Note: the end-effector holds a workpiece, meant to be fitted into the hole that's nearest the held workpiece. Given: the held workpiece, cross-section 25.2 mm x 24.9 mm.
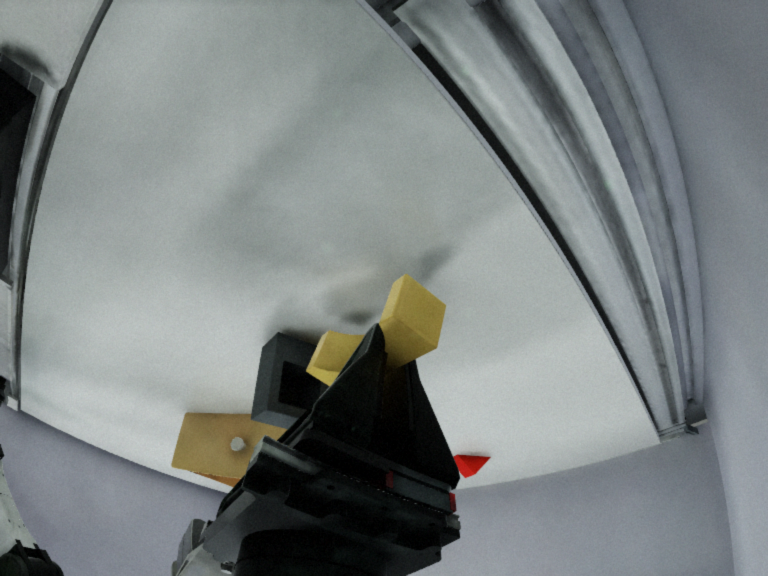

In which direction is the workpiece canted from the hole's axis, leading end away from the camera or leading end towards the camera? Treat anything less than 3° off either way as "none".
none

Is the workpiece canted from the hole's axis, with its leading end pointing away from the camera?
yes

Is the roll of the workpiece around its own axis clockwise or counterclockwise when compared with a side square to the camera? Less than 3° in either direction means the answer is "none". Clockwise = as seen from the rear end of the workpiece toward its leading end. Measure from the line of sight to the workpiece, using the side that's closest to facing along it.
counterclockwise

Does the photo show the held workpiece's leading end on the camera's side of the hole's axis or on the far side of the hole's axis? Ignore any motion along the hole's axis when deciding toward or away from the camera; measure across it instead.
far side

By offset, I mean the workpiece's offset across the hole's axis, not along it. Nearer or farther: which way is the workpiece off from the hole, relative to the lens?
Farther

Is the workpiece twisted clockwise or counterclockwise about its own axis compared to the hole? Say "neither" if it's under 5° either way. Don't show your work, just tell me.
clockwise

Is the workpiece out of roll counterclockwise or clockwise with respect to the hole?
clockwise

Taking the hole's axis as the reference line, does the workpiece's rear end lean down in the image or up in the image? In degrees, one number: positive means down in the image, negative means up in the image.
1

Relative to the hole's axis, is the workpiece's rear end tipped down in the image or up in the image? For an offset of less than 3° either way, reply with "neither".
neither

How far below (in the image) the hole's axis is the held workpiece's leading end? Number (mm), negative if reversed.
-1.0
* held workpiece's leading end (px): [331, 364]
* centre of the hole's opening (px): [300, 386]
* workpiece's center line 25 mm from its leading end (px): [356, 350]
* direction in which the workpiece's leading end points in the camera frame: [-0.59, 0.44, 0.67]
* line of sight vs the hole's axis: 32°
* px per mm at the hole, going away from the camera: 1.4
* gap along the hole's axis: 25.8 mm
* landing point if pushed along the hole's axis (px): [310, 378]
